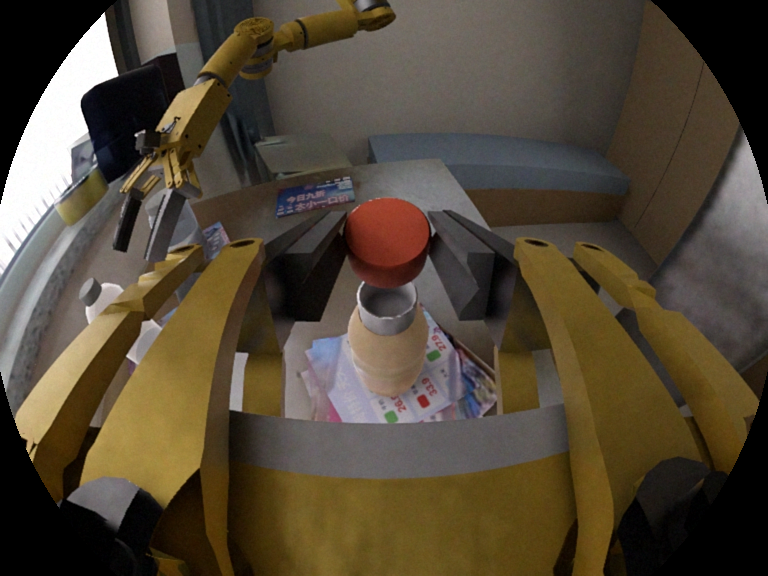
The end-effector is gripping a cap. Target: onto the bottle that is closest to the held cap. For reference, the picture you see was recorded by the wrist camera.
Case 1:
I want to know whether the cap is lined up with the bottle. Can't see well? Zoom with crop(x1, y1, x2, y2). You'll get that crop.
crop(300, 190, 490, 380)
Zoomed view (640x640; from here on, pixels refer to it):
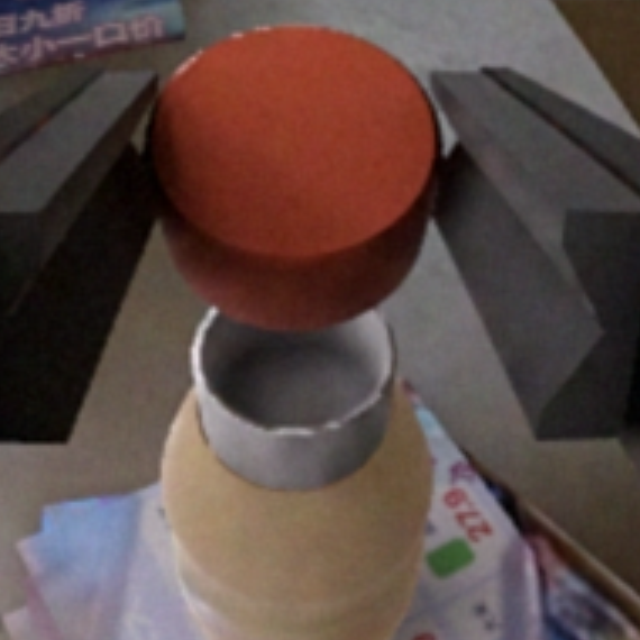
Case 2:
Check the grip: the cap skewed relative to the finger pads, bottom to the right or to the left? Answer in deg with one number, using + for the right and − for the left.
1
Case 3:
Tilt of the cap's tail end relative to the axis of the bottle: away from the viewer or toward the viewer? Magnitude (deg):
Toward, 15 deg
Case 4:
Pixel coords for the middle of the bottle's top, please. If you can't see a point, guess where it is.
(295, 351)
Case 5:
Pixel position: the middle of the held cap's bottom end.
(294, 208)
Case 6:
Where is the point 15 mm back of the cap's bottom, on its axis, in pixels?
(293, 152)
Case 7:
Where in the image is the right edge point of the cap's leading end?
(427, 206)
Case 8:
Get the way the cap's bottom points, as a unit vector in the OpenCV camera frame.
[0.02, 0.39, 0.92]
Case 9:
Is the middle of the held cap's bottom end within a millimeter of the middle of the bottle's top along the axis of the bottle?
No
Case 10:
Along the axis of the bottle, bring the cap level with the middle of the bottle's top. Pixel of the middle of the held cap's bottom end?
(296, 340)
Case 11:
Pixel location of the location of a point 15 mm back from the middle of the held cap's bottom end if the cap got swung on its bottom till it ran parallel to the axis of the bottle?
(293, 130)
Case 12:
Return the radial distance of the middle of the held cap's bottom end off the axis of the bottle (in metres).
0.0025 m
